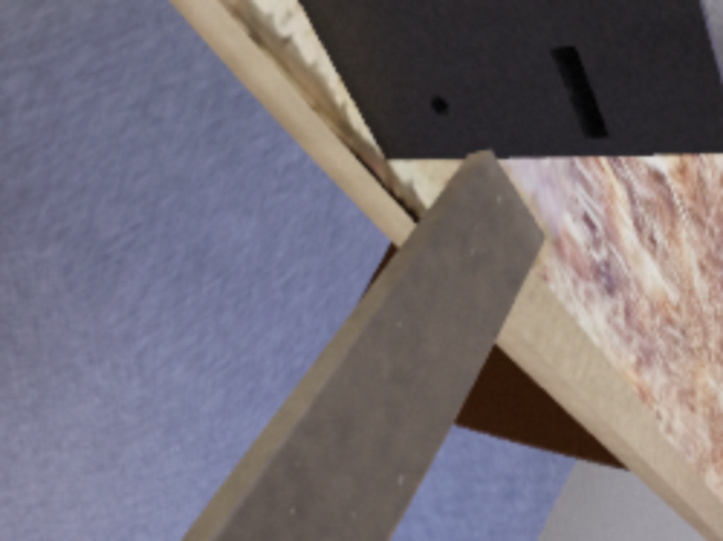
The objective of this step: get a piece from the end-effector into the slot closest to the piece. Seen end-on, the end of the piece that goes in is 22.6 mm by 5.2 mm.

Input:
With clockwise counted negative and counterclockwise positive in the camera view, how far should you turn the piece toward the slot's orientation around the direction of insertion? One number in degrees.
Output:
-8°
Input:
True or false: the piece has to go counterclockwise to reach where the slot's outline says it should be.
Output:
False.
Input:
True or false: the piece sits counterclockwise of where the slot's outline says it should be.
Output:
True.
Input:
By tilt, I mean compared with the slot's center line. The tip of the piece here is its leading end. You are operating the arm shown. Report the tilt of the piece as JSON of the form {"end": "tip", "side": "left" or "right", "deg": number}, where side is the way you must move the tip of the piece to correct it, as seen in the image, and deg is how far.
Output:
{"end": "tip", "side": "right", "deg": 4}
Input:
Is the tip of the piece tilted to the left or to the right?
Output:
The tip is tilted to the left.
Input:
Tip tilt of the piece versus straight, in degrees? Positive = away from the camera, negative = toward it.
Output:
+4°
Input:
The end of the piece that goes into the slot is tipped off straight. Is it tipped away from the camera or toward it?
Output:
away
